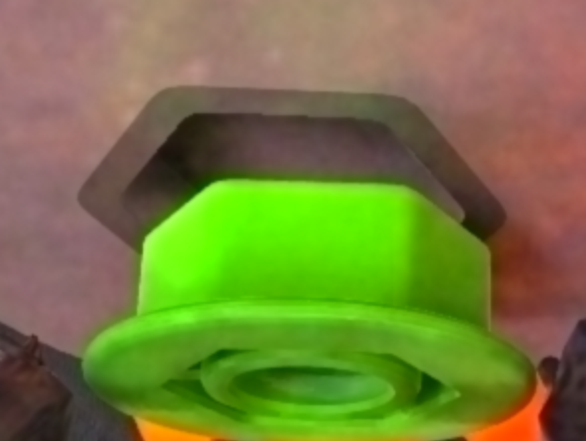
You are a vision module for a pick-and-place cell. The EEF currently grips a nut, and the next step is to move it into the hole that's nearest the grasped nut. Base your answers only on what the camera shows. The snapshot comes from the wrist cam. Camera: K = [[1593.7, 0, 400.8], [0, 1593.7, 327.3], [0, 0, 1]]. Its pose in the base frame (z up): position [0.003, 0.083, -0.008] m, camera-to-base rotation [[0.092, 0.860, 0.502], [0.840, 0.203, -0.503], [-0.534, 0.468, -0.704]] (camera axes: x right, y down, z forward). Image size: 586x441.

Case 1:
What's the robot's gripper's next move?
Swing the nut's tail end 10 degrees toward the viewer, pivoting on its leading end. Move the nut 2.2 mm to the left and 2.2 mm away from the viewer. Then push it straight in.
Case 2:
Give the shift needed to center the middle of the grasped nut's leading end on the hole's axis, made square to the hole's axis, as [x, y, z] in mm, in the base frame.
[1.5, -2.7, 0.4]
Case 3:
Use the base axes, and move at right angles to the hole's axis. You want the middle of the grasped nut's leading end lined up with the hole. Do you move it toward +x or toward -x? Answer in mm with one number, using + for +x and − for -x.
1.5
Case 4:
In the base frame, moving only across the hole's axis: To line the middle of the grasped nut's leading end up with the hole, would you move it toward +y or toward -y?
-y
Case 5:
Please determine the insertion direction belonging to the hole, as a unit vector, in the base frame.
[-0.50, -0.40, -0.77]
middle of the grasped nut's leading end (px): [317, 242]
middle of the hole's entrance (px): [292, 208]
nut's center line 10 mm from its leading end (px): [312, 362]
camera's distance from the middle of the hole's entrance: 13.1 cm
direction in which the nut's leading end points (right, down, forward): [0.02, -0.95, 0.32]
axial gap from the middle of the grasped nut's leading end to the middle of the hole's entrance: 4.4 mm
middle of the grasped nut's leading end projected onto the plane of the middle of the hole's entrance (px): [320, 195]
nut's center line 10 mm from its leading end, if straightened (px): [309, 353]
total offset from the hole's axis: 3.1 mm
